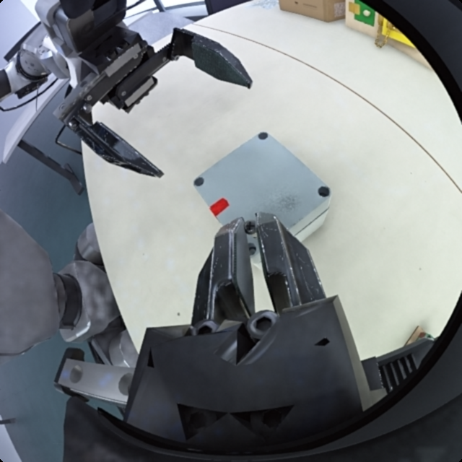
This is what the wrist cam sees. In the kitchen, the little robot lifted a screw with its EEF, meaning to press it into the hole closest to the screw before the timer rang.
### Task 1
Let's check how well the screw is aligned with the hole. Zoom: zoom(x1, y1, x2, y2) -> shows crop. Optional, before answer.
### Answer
zoom(210, 190, 310, 290)
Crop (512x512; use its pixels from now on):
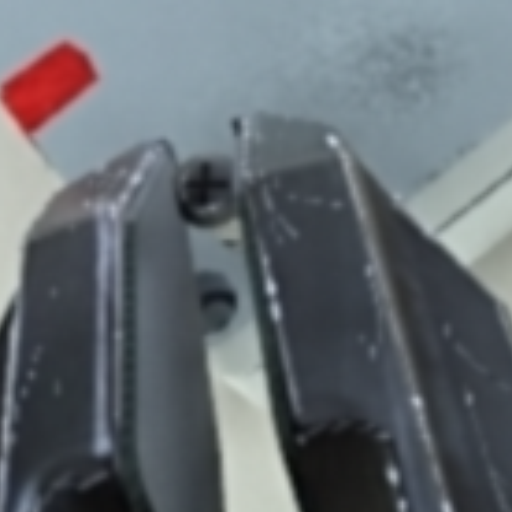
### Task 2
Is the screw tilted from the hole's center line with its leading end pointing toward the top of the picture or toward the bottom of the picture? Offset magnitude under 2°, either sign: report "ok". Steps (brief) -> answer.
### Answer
Leading end at (243, 236)
20 mm back along its center line: (212, 194)
If it were straight, that would be at (210, 176)
The difference has a component of 18.1 px toward the bottom of the picture
At about 9.98 px/mm, that's 18.1 / 9.98 = 1.8 mm
Its upper end leans asin(1.8 / 20) = 5° that way, so its leading end points toward the top of the picture
=> up
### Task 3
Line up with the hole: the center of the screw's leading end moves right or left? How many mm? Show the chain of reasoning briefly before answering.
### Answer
Leading end at (243, 236), hole at (204, 302)
Gap along the axis ≈ 16.3 mm
Pushed straight in, it lands at (263, 273)
Its miss has a component of 59.5 px right
Scale that way ≈ 7.98 px/mm
Offset = 59.5 / 7.98 = 7.5 mm
=> 7.5 mm left
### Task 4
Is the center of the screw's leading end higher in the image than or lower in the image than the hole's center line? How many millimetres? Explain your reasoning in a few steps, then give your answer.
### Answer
Leading end at (243, 236), hole at (204, 302)
Gap along the axis ≈ 16.3 mm
Pushed straight in, it lands at (263, 273)
Its miss has a component of 24.5 px toward the top of the picture
Scale that way ≈ 7.77 px/mm
Offset = 24.5 / 7.77 = 3.2 mm
=> 3.2 mm higher
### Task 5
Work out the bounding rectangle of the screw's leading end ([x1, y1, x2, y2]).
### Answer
[224, 217, 262, 255]
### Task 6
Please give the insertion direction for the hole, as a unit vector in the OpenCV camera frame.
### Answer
[0.26, 0.30, 0.91]
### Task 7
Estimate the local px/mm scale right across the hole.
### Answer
7.9
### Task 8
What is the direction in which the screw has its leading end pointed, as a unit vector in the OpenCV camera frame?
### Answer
[0.25, 0.22, 0.94]
